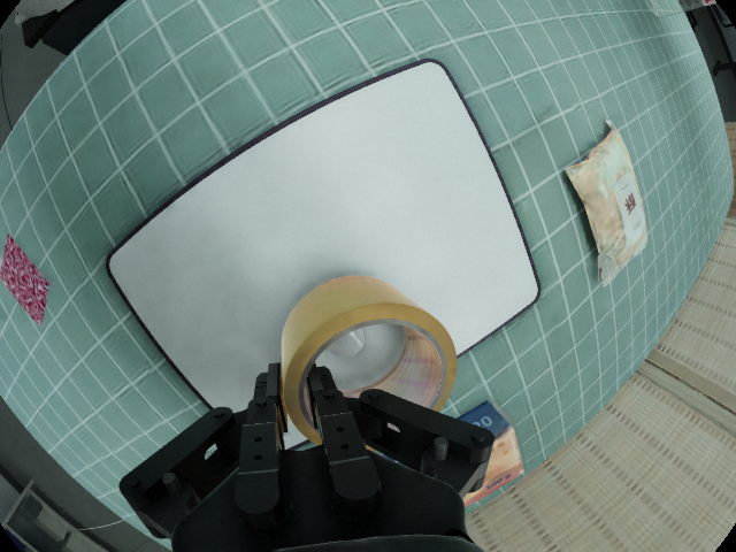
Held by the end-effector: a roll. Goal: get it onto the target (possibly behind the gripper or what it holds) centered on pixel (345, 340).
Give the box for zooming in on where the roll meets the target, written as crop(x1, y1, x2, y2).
crop(200, 240, 410, 450)
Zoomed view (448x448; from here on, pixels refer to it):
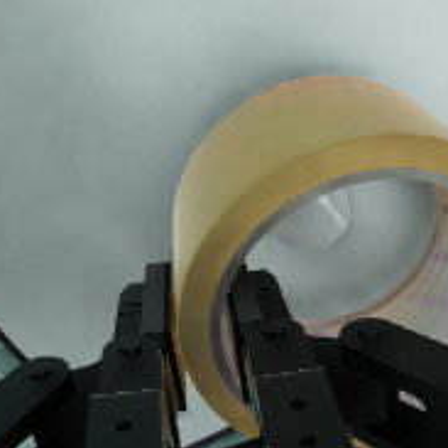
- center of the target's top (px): (309, 214)
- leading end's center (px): (324, 221)
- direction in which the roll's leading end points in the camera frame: [-0.27, -0.23, 0.93]
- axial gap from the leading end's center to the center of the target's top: 0.0081 m
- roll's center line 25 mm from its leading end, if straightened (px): (336, 260)
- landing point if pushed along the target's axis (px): (321, 210)

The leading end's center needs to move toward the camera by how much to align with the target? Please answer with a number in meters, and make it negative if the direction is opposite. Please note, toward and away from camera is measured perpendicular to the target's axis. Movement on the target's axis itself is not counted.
-0.0004

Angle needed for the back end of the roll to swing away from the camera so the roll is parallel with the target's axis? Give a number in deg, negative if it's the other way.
-1

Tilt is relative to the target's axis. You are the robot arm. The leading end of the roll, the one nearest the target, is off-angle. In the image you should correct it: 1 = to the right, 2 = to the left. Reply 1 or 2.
1

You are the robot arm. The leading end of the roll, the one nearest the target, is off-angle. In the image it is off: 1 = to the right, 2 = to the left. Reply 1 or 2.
2

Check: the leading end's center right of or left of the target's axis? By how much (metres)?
right, 0.0042 m

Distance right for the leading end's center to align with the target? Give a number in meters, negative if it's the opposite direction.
-0.0042
